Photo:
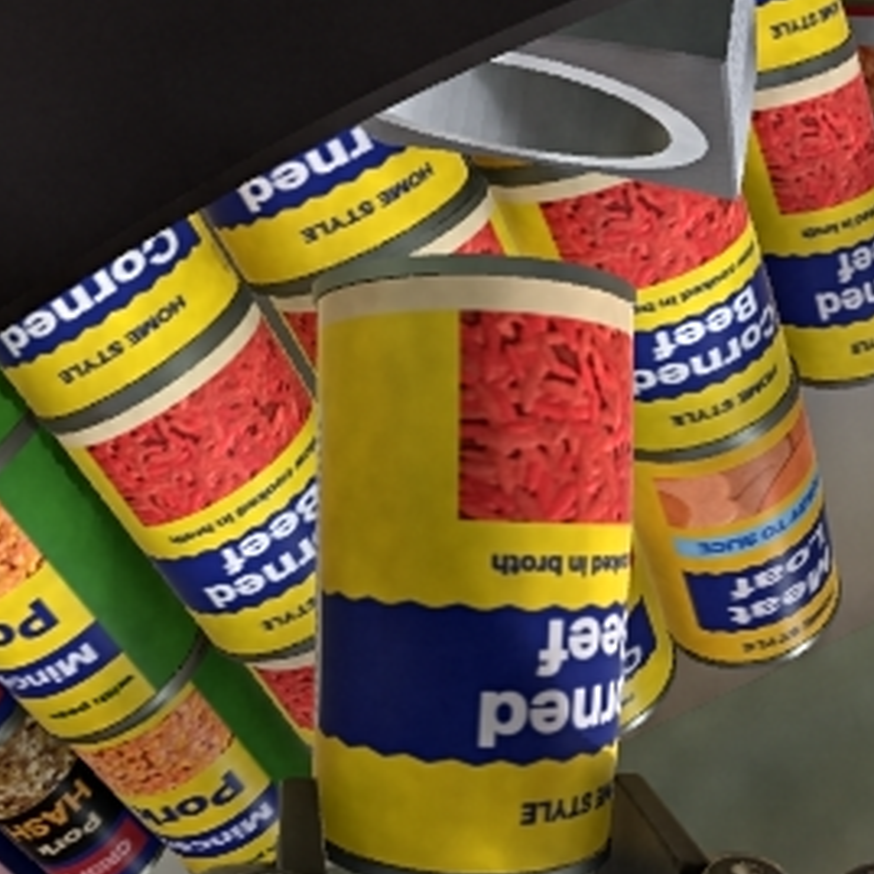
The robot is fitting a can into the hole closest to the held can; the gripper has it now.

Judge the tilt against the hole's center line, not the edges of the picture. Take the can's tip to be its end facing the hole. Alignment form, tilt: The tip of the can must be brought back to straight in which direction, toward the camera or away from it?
The tip must be brought back 7° toward the camera.
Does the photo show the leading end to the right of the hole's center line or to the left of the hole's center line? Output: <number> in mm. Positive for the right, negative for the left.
-0.5
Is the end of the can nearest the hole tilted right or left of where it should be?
left
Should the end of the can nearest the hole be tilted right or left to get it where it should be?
right
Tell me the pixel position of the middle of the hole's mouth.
(509, 111)
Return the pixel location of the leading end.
(475, 290)
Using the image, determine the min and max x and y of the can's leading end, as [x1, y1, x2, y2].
[313, 253, 637, 318]
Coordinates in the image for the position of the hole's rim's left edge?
(348, 84)
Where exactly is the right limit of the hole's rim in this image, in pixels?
(668, 147)
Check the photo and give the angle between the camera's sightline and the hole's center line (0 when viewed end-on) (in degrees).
75°
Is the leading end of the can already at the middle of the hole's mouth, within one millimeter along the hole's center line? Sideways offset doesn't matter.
No
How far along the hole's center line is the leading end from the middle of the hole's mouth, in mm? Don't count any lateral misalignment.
31.6 mm
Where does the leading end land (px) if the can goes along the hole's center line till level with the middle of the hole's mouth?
(506, 110)
